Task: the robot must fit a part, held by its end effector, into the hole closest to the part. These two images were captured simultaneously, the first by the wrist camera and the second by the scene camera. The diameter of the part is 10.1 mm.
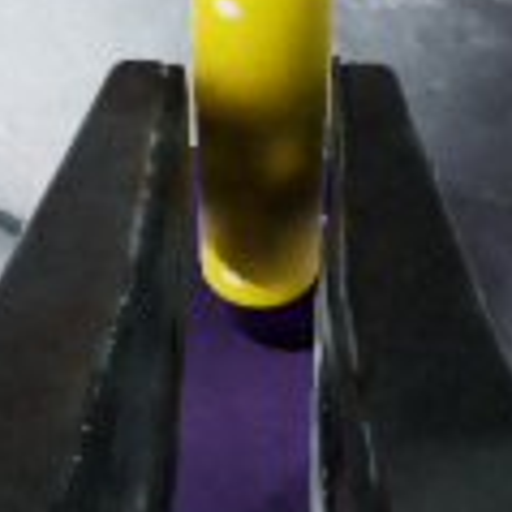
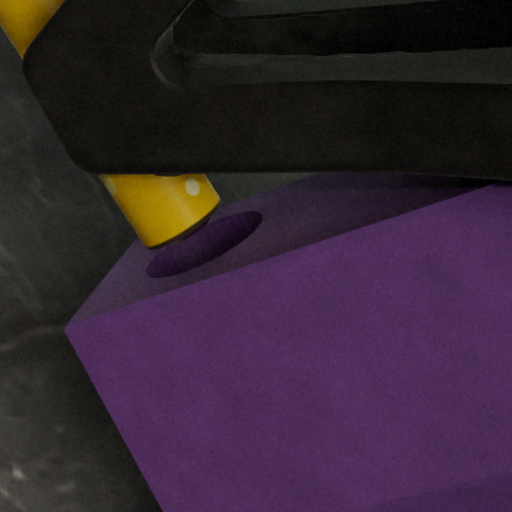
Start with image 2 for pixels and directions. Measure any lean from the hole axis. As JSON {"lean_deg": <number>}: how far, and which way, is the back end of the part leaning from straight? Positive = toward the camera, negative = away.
{"lean_deg": -3.2}

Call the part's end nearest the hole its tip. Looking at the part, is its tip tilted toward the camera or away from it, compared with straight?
toward

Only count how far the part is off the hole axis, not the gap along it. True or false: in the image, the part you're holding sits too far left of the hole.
True

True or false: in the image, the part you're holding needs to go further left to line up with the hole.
False

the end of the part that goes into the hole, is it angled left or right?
right

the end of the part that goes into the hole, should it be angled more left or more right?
left

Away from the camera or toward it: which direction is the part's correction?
Away from the camera.
